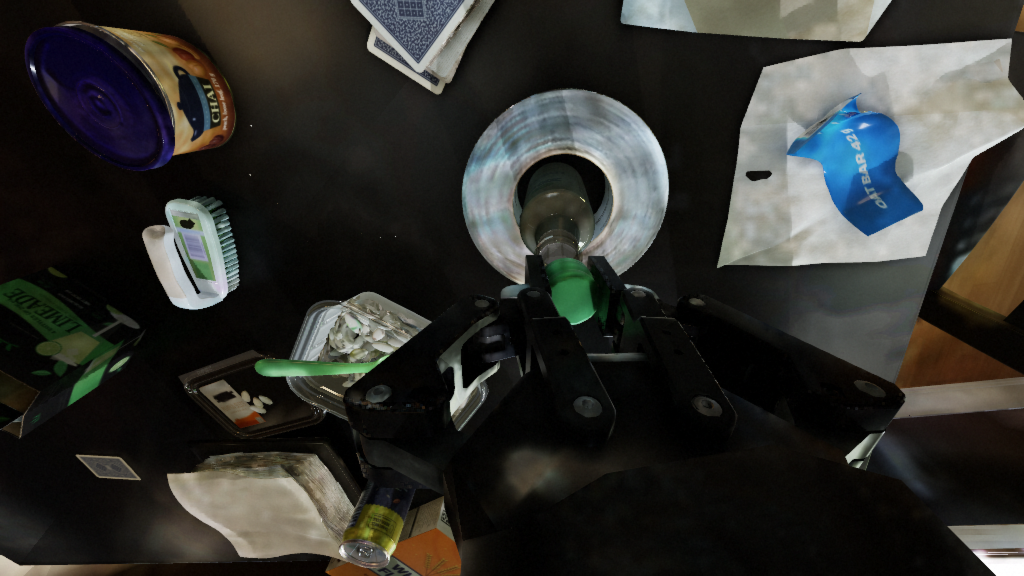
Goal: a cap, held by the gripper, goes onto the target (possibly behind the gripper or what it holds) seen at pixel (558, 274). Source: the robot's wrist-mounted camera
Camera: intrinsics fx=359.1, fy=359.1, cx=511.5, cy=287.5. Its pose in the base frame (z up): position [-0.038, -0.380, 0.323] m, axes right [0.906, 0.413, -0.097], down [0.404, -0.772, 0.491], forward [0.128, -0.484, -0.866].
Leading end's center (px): x=564, y=282
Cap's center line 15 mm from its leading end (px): x=570, y=297
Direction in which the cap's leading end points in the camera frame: [-0.04, -0.46, 0.89]
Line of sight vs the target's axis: 27°
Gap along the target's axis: 5.2 mm
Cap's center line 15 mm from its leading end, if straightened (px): x=565, y=298
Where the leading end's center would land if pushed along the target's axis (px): x=564, y=277
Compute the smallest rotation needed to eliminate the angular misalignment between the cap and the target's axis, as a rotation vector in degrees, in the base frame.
[5, -6, 0]
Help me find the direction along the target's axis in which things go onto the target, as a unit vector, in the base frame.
[0.00, 0.00, -1.00]
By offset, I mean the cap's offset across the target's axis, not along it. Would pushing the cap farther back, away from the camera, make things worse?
Yes
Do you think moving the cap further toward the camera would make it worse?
No
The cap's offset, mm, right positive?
2.7 mm
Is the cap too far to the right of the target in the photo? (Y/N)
Y
